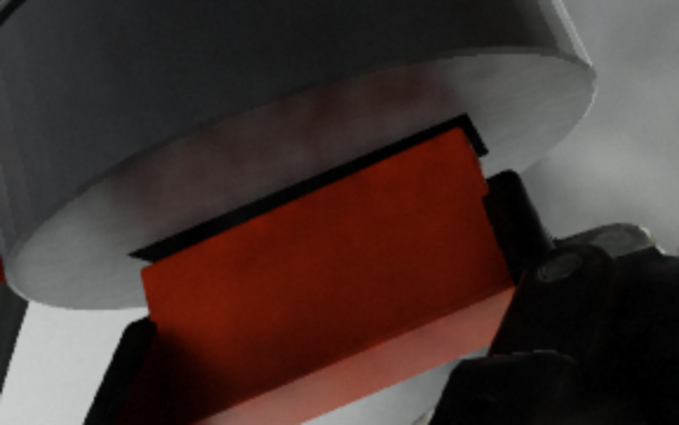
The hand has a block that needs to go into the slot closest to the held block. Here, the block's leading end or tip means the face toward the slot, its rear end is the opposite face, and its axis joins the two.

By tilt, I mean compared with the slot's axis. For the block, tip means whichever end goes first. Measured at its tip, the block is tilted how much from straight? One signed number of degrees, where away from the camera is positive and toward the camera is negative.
+9°
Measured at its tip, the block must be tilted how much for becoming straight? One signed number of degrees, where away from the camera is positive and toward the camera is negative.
-9°
